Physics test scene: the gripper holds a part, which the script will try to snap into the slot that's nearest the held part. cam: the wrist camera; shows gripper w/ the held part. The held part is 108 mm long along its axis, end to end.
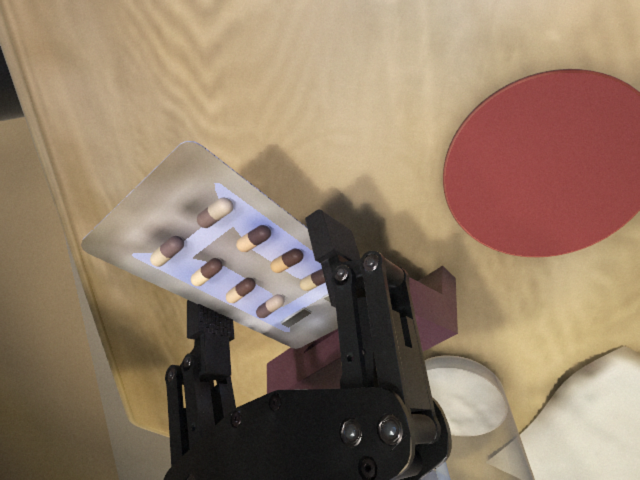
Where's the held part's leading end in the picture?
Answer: (344, 325)

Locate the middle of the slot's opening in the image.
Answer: (340, 326)

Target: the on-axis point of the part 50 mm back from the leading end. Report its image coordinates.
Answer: (268, 280)

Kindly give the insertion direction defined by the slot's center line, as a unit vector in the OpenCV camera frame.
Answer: [0.75, 0.38, 0.54]

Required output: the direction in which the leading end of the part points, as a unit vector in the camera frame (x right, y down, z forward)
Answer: [0.63, 0.49, 0.60]

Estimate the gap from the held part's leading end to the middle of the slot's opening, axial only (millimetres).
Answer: 8.1 mm

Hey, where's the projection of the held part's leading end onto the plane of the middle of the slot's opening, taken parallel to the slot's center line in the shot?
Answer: (356, 329)

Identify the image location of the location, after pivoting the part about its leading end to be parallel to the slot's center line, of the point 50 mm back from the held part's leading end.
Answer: (254, 292)

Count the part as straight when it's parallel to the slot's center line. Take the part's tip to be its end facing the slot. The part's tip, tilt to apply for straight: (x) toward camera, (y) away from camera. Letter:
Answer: x

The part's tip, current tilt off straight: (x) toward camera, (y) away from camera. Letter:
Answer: y

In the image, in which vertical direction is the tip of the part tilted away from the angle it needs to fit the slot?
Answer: Down

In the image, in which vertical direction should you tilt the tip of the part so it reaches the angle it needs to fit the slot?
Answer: Up

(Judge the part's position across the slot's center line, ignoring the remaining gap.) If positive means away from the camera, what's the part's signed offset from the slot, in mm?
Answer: -11.4 mm

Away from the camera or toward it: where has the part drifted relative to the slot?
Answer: Toward it
